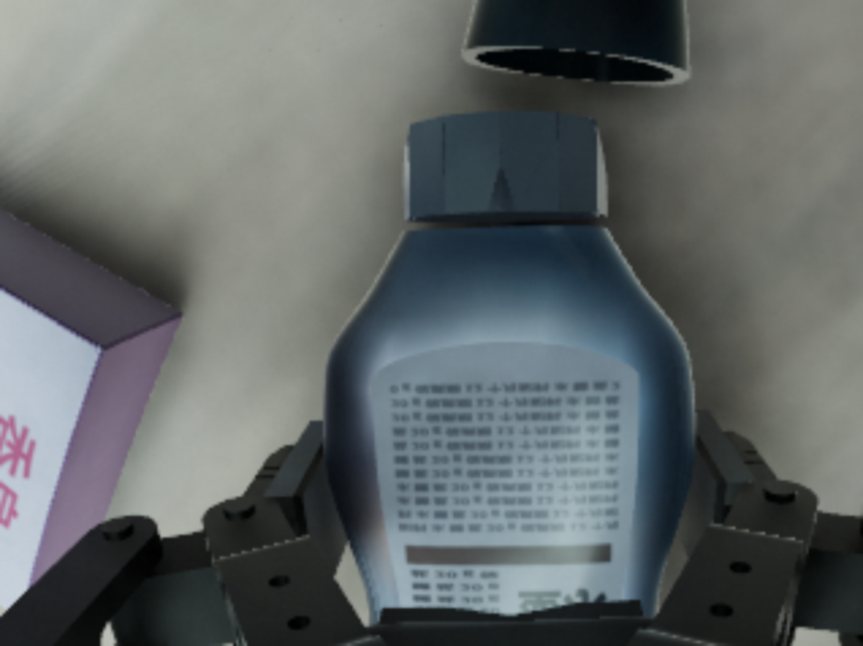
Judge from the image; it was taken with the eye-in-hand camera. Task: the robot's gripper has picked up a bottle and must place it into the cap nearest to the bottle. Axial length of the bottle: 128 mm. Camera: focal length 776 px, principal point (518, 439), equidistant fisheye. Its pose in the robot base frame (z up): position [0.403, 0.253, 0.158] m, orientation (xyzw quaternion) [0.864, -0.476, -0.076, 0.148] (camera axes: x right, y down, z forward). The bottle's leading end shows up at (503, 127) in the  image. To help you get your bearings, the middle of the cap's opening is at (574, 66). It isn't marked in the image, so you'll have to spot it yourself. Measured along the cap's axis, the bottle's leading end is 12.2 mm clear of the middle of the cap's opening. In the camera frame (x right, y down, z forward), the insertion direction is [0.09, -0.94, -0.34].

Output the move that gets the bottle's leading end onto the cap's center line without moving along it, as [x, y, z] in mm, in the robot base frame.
[5.3, -10.1, -0.3]

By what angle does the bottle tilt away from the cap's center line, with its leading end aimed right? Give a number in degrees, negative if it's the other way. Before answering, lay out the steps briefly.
Leading end at (503, 127)
50 mm back along its center line: (508, 409)
If it were straight, that would be at (480, 400)
The difference has a component of 29.1 px right
At about 5.48 px/mm, that's 29.1 / 5.48 = 5.3 mm
Its tail end leans asin(5.3 / 50) = 6° that way, so its leading end points left
=> -6

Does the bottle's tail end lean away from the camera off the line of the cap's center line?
no

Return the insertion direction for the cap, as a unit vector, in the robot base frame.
[0.89, 0.46, 0.01]

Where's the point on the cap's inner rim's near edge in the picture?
(580, 51)

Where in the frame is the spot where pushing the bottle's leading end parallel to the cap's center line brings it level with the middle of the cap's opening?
(509, 60)
